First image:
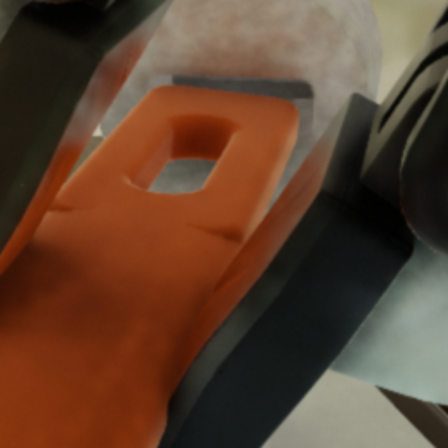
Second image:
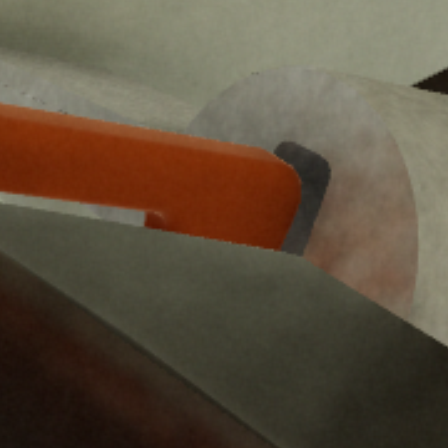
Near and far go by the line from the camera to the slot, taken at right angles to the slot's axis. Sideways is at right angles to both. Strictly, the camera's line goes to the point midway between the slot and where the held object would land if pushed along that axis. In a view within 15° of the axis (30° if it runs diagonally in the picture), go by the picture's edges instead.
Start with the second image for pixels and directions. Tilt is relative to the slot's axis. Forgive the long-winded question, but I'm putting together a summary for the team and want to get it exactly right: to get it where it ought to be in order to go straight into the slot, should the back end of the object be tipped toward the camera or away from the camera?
Away

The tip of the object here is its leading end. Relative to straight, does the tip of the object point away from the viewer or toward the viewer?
away

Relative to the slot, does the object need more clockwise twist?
No.

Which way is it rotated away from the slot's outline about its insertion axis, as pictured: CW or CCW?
CW
